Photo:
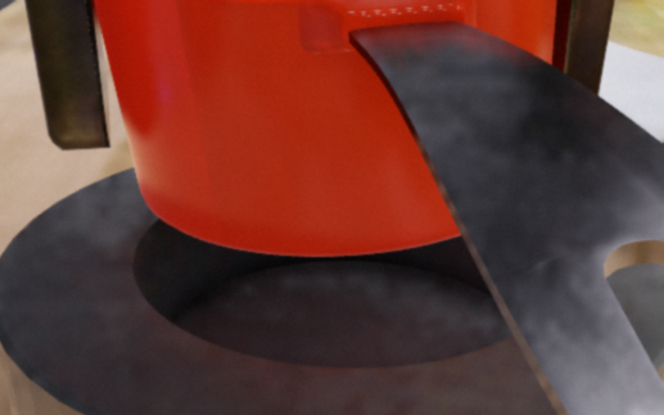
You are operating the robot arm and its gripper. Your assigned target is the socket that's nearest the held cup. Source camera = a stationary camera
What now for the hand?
Swing the held cup's top 5 degrees right, pivoting on its lower end. Move the held cup 0.0042 m towards the camera. Then guide it straight in.
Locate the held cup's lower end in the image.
[346, 172]
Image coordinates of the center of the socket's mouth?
[353, 250]
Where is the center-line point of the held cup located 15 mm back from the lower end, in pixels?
[339, 74]
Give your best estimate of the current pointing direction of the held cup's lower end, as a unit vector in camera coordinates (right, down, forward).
[0.00, 0.86, 0.50]
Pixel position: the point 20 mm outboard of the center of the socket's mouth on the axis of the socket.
[355, 126]
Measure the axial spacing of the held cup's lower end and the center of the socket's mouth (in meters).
0.0112
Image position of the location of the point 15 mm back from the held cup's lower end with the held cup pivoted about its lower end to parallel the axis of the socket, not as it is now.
[348, 75]
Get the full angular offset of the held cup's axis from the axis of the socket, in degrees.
5
